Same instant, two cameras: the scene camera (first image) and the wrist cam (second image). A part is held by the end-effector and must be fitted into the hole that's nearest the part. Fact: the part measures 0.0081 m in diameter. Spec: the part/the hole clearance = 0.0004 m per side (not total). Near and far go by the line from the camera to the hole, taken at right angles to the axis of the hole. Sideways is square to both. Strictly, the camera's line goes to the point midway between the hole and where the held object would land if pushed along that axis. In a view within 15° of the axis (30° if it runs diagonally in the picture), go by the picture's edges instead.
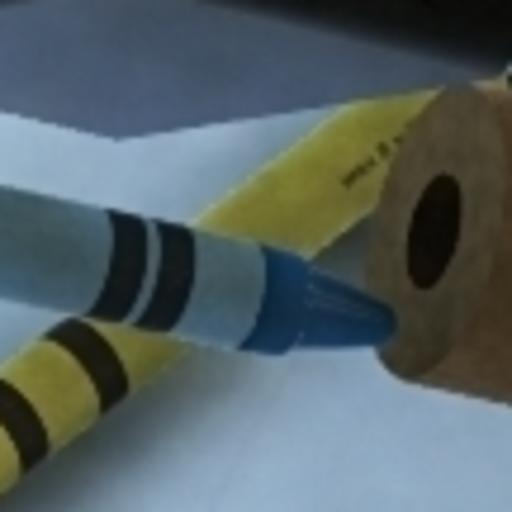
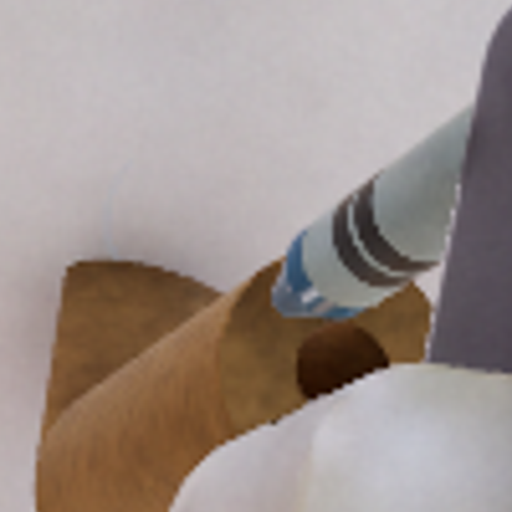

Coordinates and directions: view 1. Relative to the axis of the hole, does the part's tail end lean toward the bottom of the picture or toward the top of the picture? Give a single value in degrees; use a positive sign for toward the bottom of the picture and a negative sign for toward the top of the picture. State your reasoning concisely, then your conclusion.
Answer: Leading end at (394, 328)
30 mm back along its center line: (21, 246)
If it were straight, that would be at (21, 244)
The difference has a component of 2.3 px toward the bottom of the picture
At about 14.02 px/mm, that's 2.3 / 14.02 = 0.2 mm
Its tail end leans asin(0.2 / 30) = 0° that way
Final answer: 0
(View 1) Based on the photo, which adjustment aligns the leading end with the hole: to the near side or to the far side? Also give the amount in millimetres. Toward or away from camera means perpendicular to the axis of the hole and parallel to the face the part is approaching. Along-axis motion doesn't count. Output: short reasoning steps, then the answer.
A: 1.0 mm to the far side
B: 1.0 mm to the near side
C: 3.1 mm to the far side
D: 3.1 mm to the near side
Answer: View 1: leading end at (394, 328), hole at (434, 231)
View 2: leading end at (286, 301), hole at (344, 372)
Let g be the gap along the axis, d the offset away from view 1's camera, and s the offset downward in view 1
s ≈ 7.5 mm
In view 1 it looks 1.3 mm out along the axis: 0.91 g + 0.42 d = 1.3
In view 2 it looks -1.5 mm out along the axis: 0.48 g + 0.88 d - 0.02 s = -1.5
Solving: g = 2.9 mm, d = -3.1 mm
Final answer: C
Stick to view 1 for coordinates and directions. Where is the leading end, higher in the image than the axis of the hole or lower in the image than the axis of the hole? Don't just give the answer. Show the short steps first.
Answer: Leading end at (394, 328), hole at (434, 231)
Gap along the axis ≈ 2.8 mm
Pushed straight in, it lands at (427, 335)
Its miss has a component of 103.2 px toward the bottom of the picture
Scale that way ≈ 13.68 px/mm
Offset = 103.2 / 13.68 = 7.5 mm
Final answer: lower
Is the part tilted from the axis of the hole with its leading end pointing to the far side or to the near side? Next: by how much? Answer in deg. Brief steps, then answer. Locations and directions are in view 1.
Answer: If it were straight, the part would be seen about 65° from end-on
It's seen about 65° from end-on
Its tail end leans 65 - 65 = 0°
Final answer: 0°
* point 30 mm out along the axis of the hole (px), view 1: (64, 146)
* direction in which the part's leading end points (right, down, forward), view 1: [0.90, 0.20, 0.40]
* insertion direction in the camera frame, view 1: [0.90, 0.20, 0.39]
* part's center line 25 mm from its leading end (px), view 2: (424, 207)
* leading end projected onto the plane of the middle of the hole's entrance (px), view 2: (273, 310)
